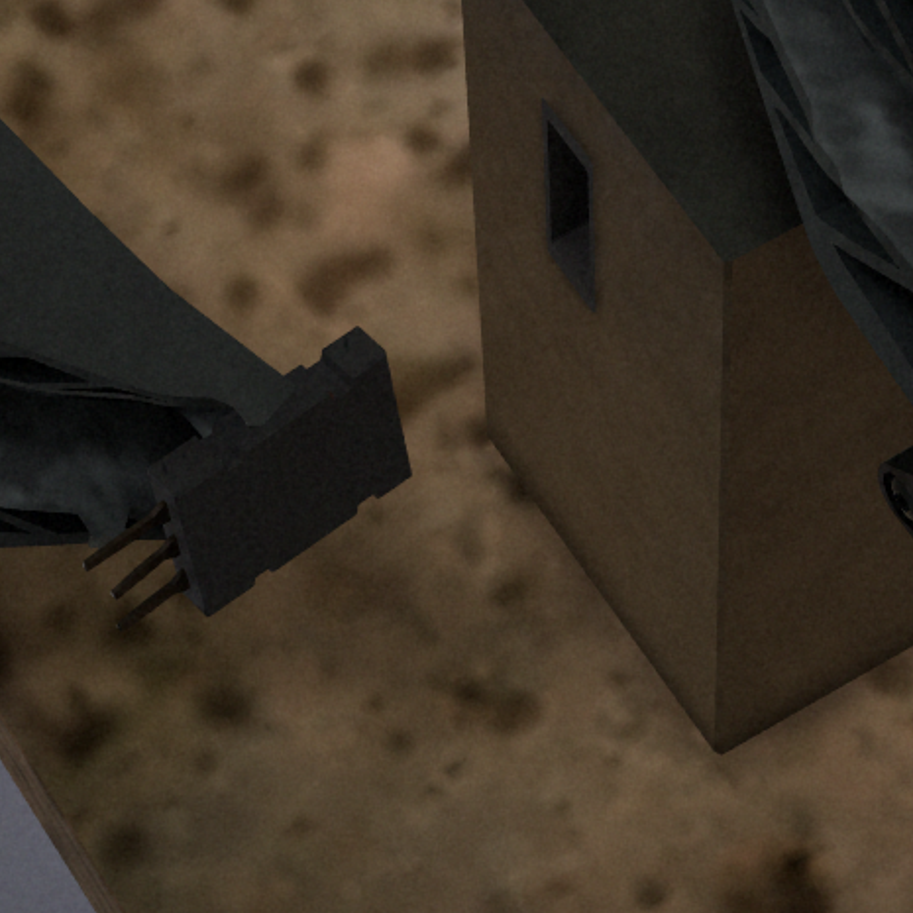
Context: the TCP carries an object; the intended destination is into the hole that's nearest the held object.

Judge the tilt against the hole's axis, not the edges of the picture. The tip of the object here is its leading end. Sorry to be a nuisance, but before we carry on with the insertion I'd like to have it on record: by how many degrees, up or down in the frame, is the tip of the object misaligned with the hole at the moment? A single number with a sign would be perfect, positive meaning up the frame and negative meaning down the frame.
+6.3°
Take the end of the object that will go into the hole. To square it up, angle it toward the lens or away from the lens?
Toward the lens
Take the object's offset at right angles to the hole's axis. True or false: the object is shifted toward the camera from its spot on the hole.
False
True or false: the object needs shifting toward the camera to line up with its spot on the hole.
True
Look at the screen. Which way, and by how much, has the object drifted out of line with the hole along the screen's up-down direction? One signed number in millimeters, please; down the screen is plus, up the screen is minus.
+9 mm
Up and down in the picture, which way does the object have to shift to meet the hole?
Up
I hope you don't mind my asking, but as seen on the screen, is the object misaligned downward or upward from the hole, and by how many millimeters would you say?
Downward, 9 mm
